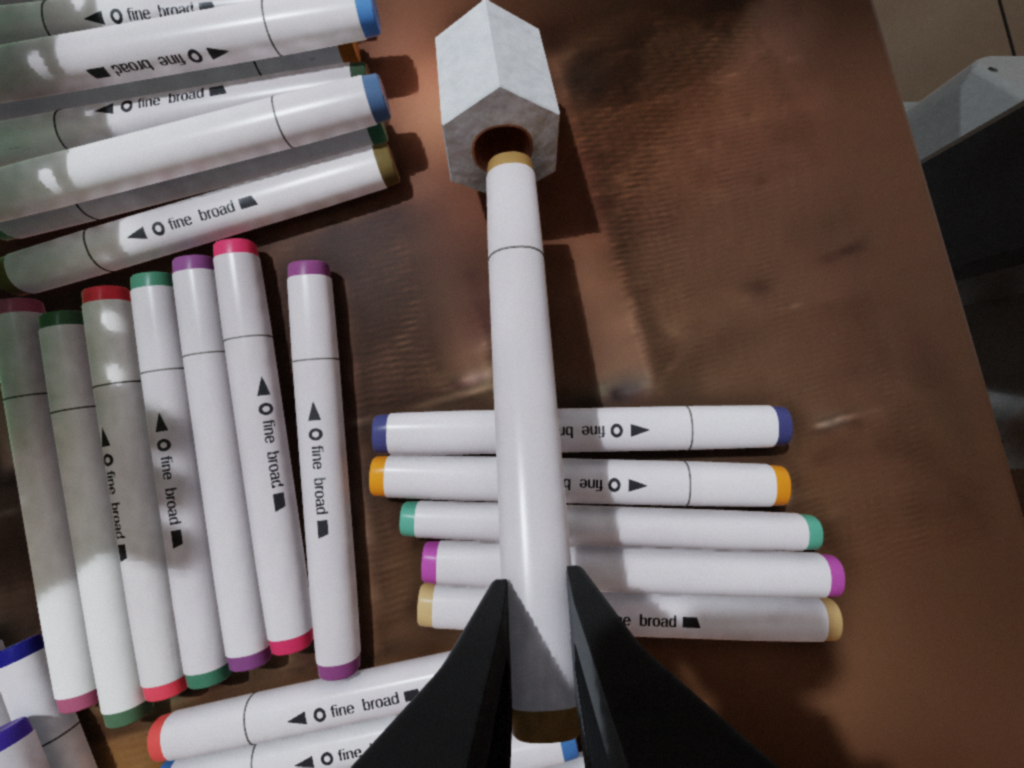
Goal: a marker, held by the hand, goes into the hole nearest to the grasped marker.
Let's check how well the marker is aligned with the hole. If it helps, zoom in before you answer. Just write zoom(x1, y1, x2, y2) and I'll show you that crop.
zoom(350, 100, 630, 380)
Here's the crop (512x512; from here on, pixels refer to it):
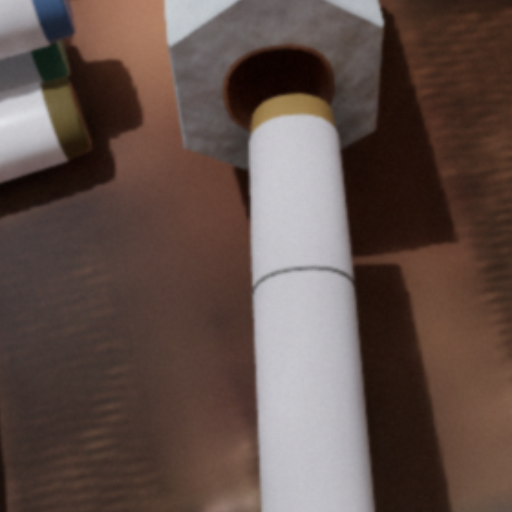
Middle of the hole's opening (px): (278, 91)
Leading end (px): (292, 120)
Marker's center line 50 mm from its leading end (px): (308, 372)
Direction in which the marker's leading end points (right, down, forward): [-0.05, -0.93, 0.37]
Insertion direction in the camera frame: [-0.11, -0.88, 0.45]
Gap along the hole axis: 0.19 cm
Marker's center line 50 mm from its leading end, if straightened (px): (331, 351)
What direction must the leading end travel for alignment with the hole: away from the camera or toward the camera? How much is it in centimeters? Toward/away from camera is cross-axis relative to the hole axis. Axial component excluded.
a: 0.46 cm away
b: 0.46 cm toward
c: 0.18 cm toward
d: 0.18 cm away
b
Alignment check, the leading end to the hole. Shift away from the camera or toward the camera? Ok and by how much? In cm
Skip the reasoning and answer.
Toward, 0.46 cm
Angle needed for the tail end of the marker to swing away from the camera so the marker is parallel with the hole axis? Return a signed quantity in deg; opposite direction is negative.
-5
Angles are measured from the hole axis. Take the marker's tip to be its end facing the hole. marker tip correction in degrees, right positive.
-4
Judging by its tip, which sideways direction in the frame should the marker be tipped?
Left
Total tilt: 7 deg
